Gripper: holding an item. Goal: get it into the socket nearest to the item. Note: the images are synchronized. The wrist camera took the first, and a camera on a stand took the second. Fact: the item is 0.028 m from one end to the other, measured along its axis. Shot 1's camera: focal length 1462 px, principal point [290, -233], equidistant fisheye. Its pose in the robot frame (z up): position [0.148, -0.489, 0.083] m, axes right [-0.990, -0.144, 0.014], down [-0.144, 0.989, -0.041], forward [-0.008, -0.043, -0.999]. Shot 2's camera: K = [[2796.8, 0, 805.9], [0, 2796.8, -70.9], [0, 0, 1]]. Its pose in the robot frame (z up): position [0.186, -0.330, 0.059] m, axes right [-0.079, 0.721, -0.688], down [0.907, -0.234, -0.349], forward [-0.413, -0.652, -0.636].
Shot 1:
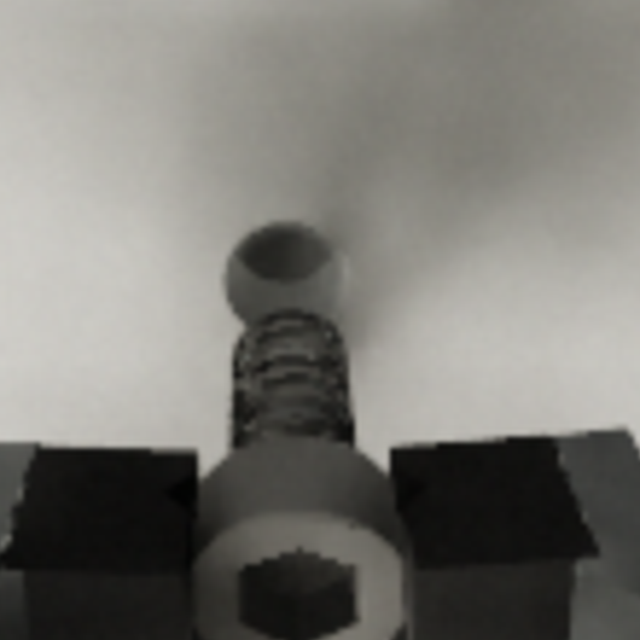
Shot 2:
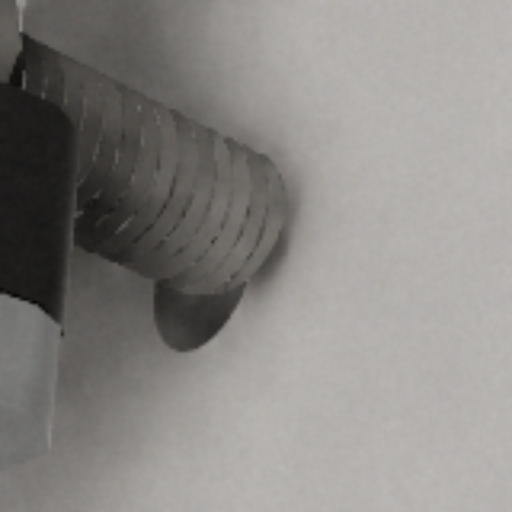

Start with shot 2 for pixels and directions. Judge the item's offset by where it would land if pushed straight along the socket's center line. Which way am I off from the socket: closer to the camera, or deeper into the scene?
Closer to the camera.
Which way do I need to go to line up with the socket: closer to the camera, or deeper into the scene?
Deeper into the scene.
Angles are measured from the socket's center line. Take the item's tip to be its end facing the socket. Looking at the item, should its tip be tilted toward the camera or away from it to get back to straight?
toward
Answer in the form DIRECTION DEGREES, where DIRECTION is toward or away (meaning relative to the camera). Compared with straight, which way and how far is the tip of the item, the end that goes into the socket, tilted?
away 8.6
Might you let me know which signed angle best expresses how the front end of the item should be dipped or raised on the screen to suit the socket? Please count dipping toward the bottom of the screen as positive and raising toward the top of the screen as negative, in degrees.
-4.8°
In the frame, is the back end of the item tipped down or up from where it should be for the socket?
up
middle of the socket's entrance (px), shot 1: [286, 281]
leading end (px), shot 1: [289, 354]
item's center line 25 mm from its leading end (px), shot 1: [297, 565]
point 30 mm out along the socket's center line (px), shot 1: [292, 445]
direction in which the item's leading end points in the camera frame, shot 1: [-0.02, -0.13, 0.99]
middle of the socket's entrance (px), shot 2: [202, 268]
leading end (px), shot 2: [226, 225]
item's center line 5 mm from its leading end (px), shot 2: [158, 192]
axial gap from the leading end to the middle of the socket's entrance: 2.2 mm
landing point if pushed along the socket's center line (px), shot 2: [260, 236]
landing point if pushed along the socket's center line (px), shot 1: [289, 344]
